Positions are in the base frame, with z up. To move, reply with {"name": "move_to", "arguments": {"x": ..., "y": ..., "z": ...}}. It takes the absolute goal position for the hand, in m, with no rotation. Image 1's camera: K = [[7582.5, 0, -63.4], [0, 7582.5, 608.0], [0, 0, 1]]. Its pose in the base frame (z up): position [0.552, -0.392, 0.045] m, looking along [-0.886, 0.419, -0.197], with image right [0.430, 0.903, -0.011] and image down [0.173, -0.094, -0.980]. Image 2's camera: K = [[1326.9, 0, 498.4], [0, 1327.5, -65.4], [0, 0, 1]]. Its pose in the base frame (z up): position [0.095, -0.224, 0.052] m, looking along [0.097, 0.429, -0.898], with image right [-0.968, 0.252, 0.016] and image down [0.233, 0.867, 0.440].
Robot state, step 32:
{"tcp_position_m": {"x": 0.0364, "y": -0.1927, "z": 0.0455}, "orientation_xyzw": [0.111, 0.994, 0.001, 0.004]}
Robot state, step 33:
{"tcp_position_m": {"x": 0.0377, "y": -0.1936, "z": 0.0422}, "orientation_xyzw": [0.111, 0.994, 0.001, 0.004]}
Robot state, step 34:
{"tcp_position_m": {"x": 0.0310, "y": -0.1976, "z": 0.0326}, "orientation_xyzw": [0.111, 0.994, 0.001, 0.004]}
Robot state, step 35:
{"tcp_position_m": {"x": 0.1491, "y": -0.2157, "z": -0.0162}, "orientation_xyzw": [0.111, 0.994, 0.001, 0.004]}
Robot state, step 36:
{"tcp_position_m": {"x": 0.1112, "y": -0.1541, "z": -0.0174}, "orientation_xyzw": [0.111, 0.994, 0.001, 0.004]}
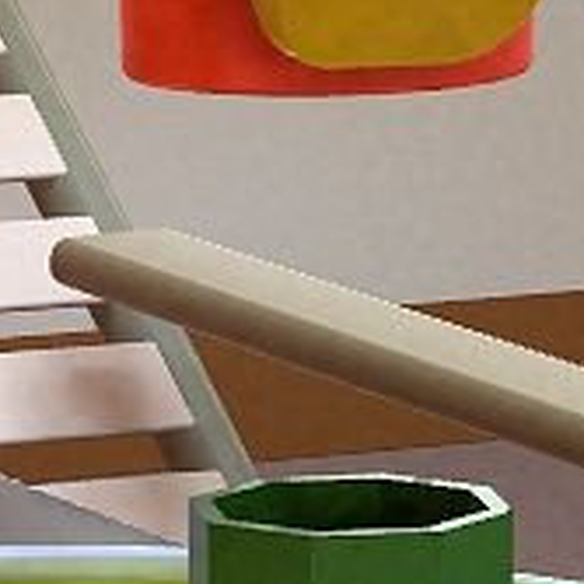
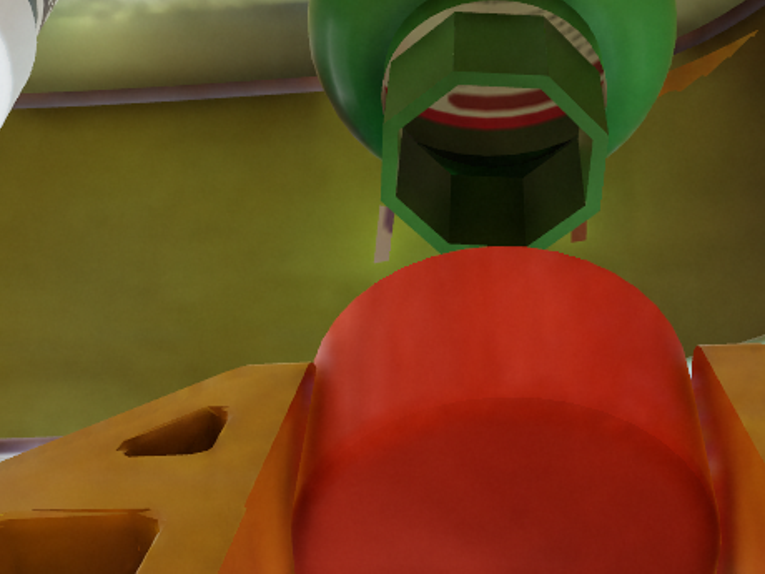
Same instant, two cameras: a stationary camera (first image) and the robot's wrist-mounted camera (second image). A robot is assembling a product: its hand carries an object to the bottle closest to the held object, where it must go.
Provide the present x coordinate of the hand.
0.1112 m

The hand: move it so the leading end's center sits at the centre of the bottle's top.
{"name": "move_to", "arguments": {"x": 0.1118, "y": -0.1527, "z": -0.0466}}
